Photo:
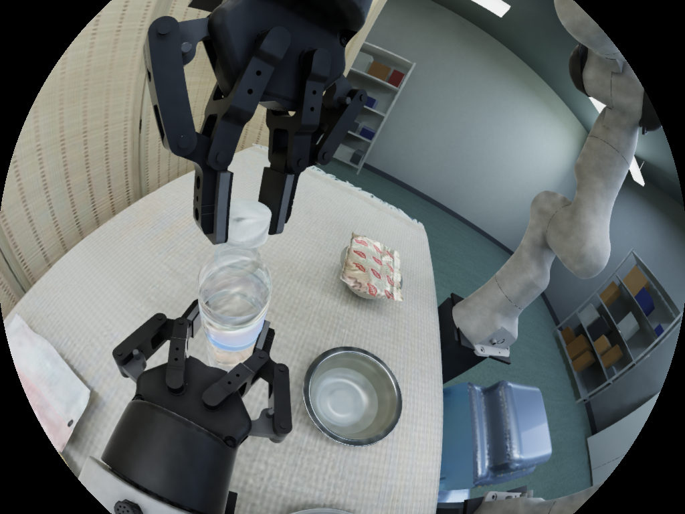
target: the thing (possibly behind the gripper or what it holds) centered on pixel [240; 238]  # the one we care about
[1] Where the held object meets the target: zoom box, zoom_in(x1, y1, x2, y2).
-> zoom_in(190, 180, 290, 280)
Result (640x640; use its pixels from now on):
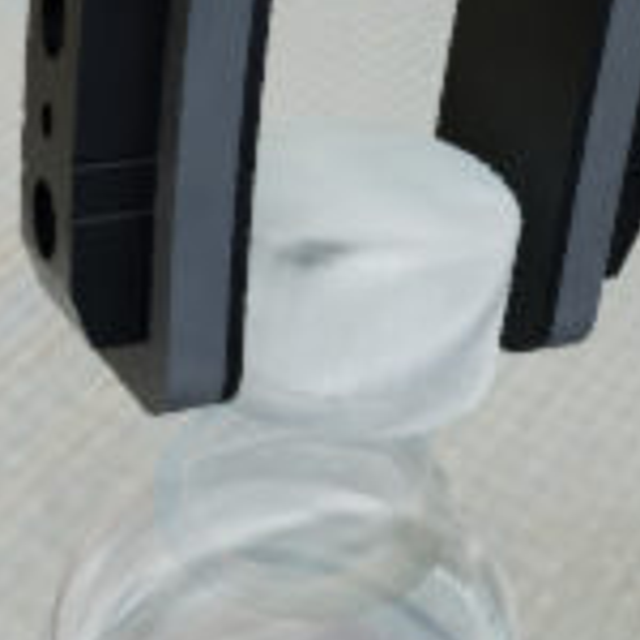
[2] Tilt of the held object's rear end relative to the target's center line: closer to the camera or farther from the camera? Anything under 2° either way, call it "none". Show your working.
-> If it were straight, the held object would be seen about 50° from end-on
It's seen about 61° from end-on
Its rear end leans 61 - 50 = 11° farther from the camera, so its leading end points closer to the camera
Answer: Farther
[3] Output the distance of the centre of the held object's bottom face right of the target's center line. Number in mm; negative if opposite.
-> 0.7
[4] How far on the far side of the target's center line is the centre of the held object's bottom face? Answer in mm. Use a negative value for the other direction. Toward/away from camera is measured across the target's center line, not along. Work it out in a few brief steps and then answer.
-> Leading end at (332, 345), target at (320, 372)
Gap along the axis ≈ 5.2 mm
Pushed straight on, it lands at (325, 387)
Its miss has a component of 14.4 px closer to the camera
Scale that way ≈ 7.08 px/mm
Offset = 14.4 / 7.08 = 2.0 mm
Answer: -2.0
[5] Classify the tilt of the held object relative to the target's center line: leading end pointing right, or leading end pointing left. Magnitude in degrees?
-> 2° right
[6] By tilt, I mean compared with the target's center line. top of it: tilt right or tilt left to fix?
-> right
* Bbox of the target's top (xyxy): [191, 289, 446, 465]
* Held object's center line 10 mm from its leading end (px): (346, 246)
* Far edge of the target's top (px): (334, 290)
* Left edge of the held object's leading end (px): (170, 323)
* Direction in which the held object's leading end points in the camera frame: [-0.32, 0.82, 0.48]
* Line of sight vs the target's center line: 49°
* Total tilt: 10°
